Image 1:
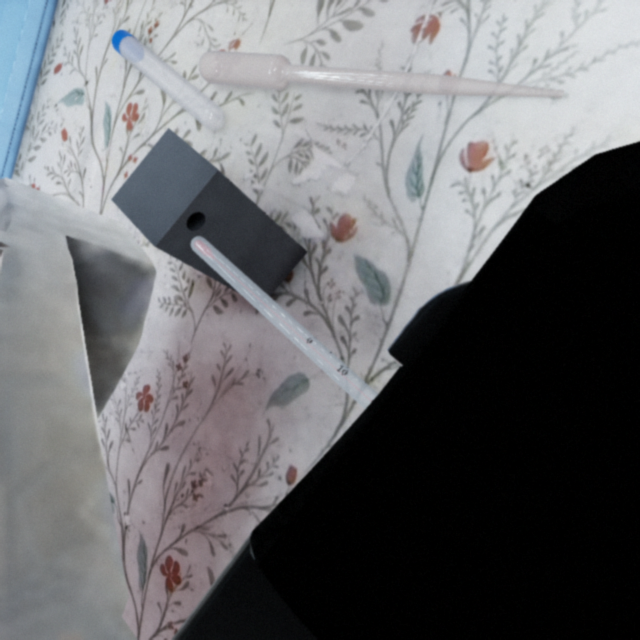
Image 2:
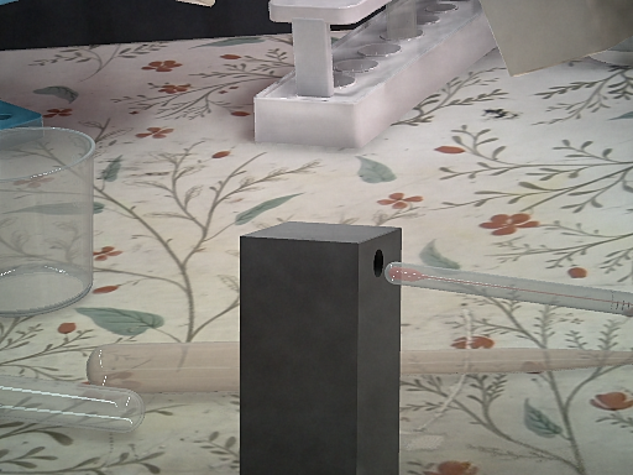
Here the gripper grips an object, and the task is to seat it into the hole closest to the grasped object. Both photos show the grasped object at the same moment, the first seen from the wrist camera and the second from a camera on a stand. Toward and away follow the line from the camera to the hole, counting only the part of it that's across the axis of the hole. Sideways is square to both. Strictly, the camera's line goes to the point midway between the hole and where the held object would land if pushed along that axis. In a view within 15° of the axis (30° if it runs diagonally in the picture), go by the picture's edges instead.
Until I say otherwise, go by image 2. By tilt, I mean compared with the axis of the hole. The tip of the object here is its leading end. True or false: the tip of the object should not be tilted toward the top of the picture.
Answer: True
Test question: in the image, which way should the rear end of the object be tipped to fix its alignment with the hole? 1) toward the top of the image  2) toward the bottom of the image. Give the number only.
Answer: 1
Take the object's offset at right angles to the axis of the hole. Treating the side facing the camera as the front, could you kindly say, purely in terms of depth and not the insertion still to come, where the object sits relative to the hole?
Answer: In front of it
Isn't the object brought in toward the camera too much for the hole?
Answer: Yes
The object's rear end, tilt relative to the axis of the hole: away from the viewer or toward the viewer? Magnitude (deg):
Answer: 2° away
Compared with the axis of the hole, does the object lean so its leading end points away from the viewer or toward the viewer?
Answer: toward
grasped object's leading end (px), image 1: (194, 240)
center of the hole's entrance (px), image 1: (196, 221)
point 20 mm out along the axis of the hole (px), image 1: (231, 255)
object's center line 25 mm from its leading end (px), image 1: (243, 285)
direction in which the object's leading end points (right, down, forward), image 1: [-0.70, -0.60, 0.39]
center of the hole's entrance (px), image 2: (378, 263)
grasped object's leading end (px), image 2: (385, 271)
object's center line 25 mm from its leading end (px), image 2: (487, 285)
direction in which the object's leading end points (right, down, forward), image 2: [-0.94, -0.12, 0.32]
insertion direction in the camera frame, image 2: [-0.93, -0.05, 0.36]
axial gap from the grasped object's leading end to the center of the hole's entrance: 3.4 mm
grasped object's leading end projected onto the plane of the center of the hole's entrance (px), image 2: (371, 270)
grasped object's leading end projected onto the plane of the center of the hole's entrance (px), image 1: (188, 234)
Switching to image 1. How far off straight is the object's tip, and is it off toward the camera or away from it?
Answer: 4°, toward the camera
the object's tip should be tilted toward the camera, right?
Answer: no
